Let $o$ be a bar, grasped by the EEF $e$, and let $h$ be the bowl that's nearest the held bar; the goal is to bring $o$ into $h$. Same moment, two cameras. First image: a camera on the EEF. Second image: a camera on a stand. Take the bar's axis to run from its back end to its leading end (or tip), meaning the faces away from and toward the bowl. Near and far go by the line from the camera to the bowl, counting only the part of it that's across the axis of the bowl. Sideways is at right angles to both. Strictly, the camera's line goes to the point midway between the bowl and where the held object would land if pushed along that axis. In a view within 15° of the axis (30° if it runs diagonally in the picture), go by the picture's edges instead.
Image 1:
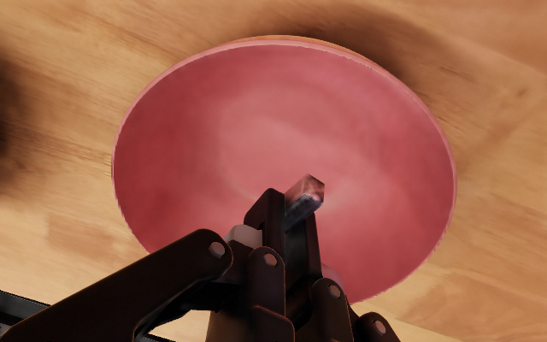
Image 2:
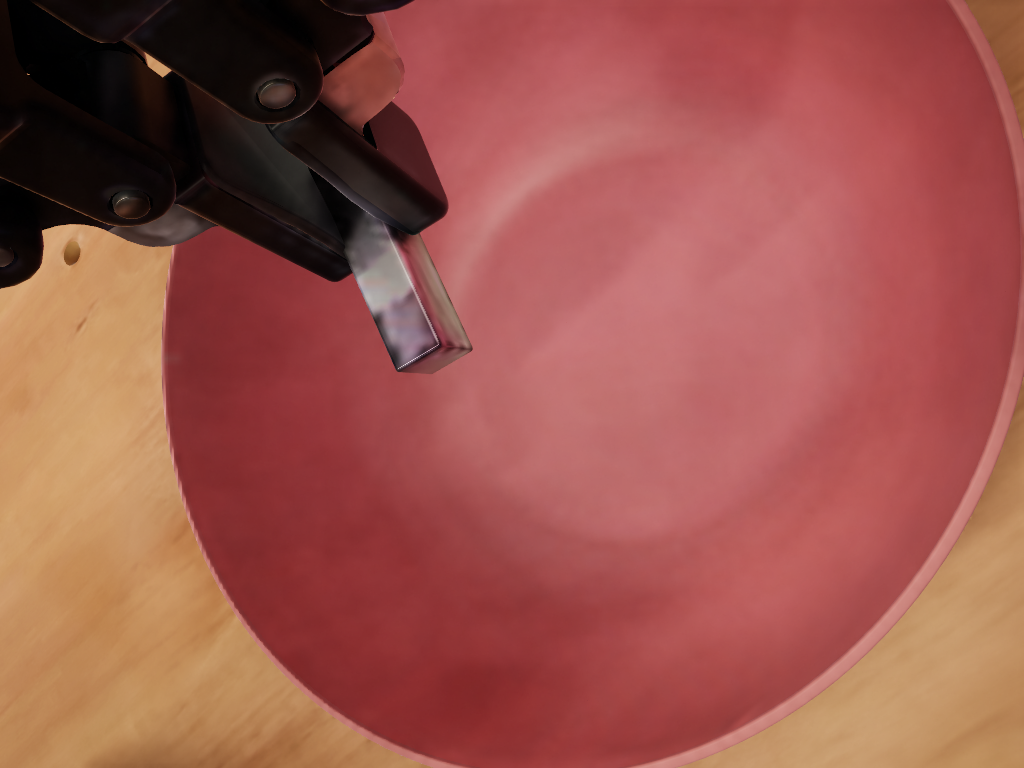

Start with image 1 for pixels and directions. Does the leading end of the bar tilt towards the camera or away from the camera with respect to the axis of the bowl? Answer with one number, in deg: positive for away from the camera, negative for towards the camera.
-7.7
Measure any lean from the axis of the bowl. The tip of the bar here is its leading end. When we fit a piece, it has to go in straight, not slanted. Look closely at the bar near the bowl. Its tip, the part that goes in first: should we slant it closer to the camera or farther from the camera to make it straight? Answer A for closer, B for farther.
B
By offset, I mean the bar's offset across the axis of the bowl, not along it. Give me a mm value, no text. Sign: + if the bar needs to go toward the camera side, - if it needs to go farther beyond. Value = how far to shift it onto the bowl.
-15.3
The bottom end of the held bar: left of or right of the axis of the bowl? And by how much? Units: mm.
Right, 0.2 mm
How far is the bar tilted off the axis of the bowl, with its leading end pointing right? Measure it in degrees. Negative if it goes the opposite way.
3.3
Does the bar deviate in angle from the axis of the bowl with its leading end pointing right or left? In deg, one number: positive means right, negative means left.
3.3
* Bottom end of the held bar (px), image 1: (276, 212)
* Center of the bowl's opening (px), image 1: (276, 212)
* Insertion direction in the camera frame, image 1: [0.10, -0.57, 0.81]
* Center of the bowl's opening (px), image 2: (496, 284)
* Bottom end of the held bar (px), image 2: (385, 216)
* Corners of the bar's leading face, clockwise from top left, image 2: (303, 93), (342, 63), (475, 350), (431, 375)
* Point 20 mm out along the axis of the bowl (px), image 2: (435, 256)
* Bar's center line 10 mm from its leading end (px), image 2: (353, 205)
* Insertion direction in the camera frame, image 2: [0.47, 0.13, 0.87]
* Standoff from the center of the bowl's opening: 17.3 mm
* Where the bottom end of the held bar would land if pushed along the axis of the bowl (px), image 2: (440, 242)
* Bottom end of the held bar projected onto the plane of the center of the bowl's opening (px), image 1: (280, 188)
